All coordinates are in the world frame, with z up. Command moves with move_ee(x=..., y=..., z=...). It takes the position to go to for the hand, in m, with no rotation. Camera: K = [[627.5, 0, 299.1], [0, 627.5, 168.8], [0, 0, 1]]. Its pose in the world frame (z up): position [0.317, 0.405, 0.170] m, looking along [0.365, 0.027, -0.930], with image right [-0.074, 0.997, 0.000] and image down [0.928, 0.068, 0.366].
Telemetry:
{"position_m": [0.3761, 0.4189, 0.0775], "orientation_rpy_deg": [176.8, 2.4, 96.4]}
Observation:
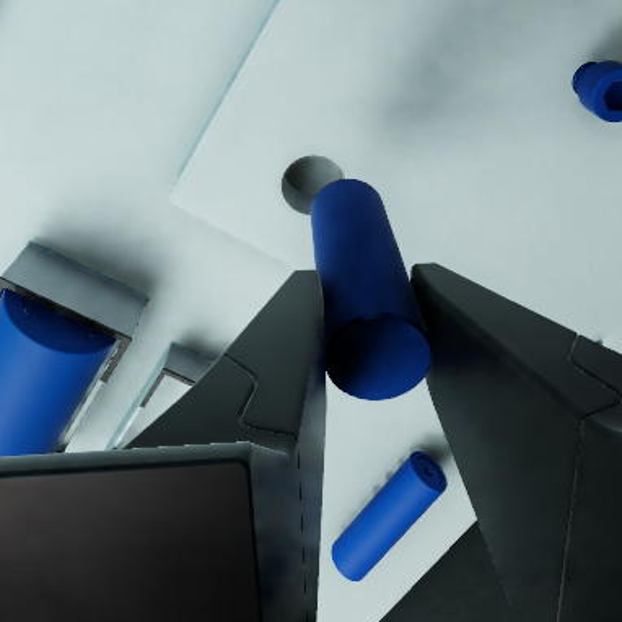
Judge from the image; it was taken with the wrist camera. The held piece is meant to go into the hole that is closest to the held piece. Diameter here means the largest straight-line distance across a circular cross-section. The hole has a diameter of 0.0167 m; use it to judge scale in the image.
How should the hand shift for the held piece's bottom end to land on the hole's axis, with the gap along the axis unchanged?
move_ee(x=0.3813, y=0.4126, z=0.0775)
